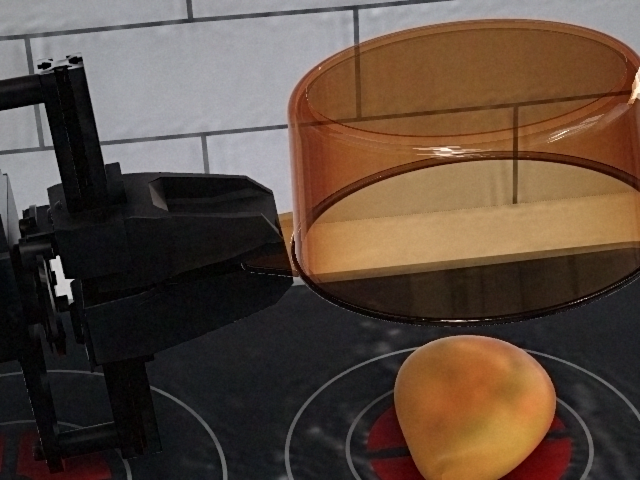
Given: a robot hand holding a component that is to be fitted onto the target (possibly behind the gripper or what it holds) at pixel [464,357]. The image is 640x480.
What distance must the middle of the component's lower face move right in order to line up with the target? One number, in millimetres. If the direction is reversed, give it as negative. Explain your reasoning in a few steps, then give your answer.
Lower end at (478, 233), target at (464, 357)
Gap along the axis ≈ 36.1 mm
Pushed straight on, it lands at (478, 365)
Its miss has a component of 13.6 px right
Scale that way ≈ 4.21 px/mm
Offset = 13.6 / 4.21 = 3.2 mm
Answer: -3.2
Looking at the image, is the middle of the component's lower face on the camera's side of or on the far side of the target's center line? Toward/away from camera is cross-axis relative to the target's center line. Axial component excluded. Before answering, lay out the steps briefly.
Lower end at (478, 233), target at (464, 357)
Gap along the axis ≈ 36.1 mm
Pushed straight on, it lands at (478, 365)
Its miss has a component of 8.0 px towards the camera
Scale that way ≈ 2.36 px/mm
Offset = 8.0 / 2.36 = 3.4 mm
Answer: Camera's side
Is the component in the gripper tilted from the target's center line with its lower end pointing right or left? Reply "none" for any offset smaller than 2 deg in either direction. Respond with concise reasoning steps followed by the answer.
Lower end at (478, 233)
30 mm back along its center line: (467, 109)
If it were straight, that would be at (477, 111)
The difference has a component of 10.2 px left
At about 4.64 px/mm, that's 10.2 / 4.64 = 2.2 mm
Its top leans asin(2.2 / 30) = 4° that way, so its lower end points right
Answer: Right
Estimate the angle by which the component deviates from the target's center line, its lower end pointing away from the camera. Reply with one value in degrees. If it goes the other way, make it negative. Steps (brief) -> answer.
If it were straight, the component would be seen about 61° from end-on
It's seen about 64° from end-on
Its top leans 64 - 61 = 3° away from the camera, so its lower end points towards the camera
Answer: -3
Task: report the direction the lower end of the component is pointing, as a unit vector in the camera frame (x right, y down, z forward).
[0.12, 0.89, 0.44]
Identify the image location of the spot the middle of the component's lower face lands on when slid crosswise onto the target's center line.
(463, 225)
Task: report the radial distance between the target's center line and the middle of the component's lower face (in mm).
4.7
